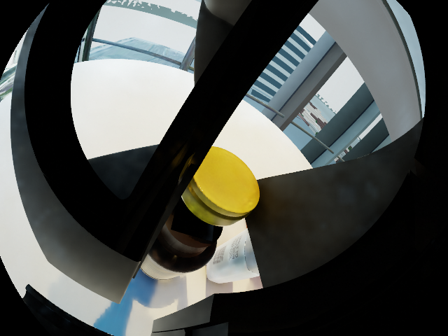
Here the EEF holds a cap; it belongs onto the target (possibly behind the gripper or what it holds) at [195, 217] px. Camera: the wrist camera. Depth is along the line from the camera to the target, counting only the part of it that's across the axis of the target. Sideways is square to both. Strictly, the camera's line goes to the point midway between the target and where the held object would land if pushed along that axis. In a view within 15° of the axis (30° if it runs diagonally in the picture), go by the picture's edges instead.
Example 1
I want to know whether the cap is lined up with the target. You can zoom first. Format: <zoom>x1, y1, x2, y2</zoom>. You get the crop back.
<zoom>140, 140, 280, 280</zoom>
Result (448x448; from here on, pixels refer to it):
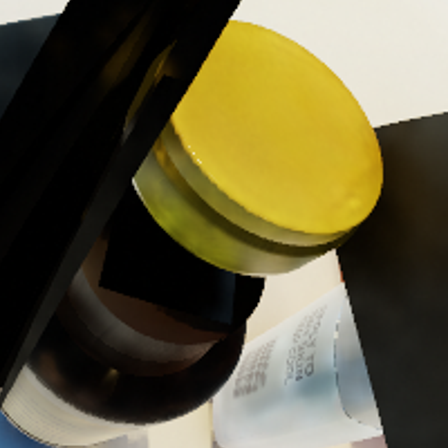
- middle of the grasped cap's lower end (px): (238, 162)
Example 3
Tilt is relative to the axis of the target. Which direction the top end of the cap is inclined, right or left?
It is inclined to the right.
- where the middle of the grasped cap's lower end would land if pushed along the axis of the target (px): (220, 184)
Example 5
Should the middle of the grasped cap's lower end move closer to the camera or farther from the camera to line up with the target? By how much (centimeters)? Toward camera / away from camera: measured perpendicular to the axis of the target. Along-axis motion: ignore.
1.6 cm closer
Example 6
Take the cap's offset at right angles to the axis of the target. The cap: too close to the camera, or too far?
Too far
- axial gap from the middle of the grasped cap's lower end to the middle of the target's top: 0.7 cm
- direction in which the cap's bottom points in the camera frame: [-0.53, 0.60, 0.60]
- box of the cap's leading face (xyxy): [123, 68, 335, 276]
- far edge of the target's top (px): (225, 187)
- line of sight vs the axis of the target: 33 degrees
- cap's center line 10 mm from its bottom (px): (270, 129)
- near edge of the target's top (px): (115, 318)
